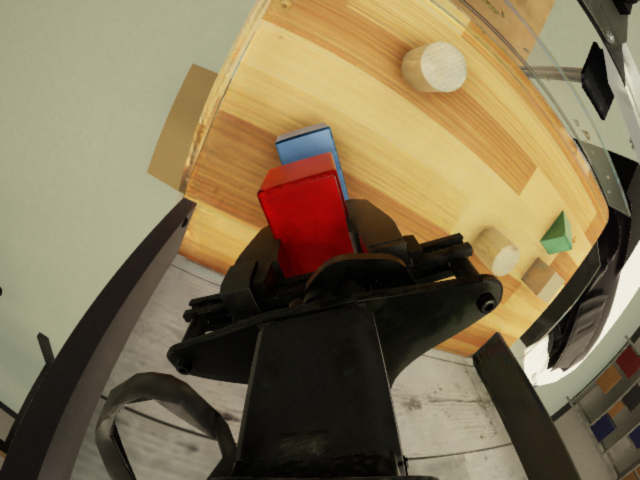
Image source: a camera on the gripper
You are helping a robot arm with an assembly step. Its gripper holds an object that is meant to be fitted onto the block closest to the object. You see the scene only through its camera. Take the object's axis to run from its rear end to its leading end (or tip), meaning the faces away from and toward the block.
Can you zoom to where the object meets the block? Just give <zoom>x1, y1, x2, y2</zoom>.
<zoom>220, 80, 460, 320</zoom>
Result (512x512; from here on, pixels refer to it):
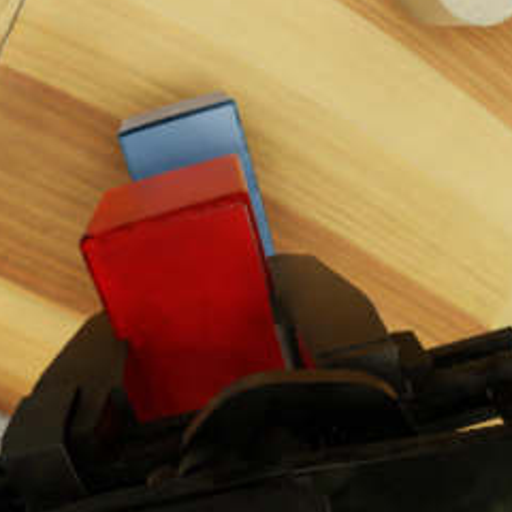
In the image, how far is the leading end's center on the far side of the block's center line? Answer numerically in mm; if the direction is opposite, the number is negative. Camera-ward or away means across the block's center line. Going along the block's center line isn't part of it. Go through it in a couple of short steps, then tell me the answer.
Leading end at [209, 299], block at [210, 232]
Gap along the axis ≈ 19.4 mm
Pushed straight on, it lands at [203, 267]
Its miss has a component of 32.9 px to the far side
Scale that way ≈ 3.77 px/mm
Offset = 32.9 / 3.77 = 8.7 mm
=> 8.7
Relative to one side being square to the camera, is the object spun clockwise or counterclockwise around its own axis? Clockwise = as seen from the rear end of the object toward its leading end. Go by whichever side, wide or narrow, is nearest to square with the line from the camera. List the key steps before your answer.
Across its leading end, its midline runs from [147, 315] to [273, 282]
Square to the camera, that would run from [144, 301] to [274, 296]
So it's rolled about 14° counterclockwise
=> counterclockwise
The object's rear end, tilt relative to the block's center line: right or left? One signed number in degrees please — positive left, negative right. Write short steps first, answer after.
Leading end at [209, 299]
20 mm back along its center line: [211, 345]
If it were straight, that would be at [217, 341]
The difference has a component of 6.6 px left
At about 5.18 px/mm, that's 6.6 / 5.18 = 1.3 mm
Its rear end leans asin(1.3 / 20) = 4° that way, so its leading end points right
=> 4
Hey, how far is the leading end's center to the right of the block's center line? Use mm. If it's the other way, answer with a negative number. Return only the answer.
-3.3
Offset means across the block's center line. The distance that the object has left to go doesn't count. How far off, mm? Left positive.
3.3 mm
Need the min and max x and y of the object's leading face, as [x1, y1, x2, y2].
[101, 151, 300, 418]
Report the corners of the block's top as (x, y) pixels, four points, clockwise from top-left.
[114, 133], [235, 96], [293, 321], [188, 351]
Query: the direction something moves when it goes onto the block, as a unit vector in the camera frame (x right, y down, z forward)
[-0.08, -0.47, 0.88]
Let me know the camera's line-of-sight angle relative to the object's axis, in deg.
26°
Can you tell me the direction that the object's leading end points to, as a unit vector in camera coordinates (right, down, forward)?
[-0.02, -0.51, 0.86]
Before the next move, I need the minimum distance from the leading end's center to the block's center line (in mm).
9.3 mm
